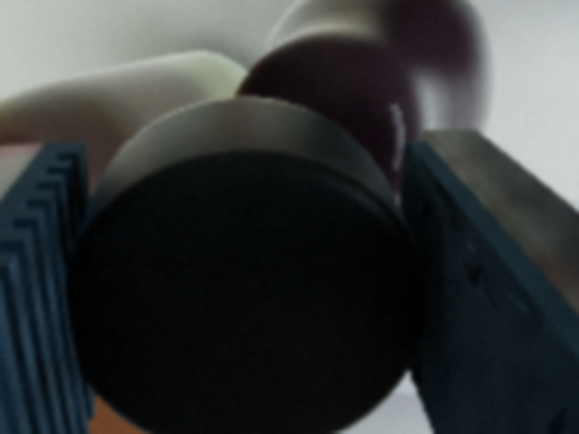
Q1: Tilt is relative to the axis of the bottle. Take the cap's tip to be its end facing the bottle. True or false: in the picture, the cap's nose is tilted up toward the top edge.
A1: True

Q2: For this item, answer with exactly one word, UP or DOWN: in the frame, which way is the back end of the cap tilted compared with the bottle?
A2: DOWN

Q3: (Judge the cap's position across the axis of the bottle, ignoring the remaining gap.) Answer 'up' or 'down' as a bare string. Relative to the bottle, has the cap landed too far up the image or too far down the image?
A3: down

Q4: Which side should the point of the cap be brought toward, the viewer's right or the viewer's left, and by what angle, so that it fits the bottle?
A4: The viewer's right, 19°

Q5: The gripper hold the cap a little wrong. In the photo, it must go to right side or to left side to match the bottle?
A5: Right side

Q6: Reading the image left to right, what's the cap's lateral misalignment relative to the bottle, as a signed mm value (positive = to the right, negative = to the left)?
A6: -2.3 mm

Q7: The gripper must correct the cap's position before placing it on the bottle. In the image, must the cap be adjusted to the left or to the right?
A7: To the right
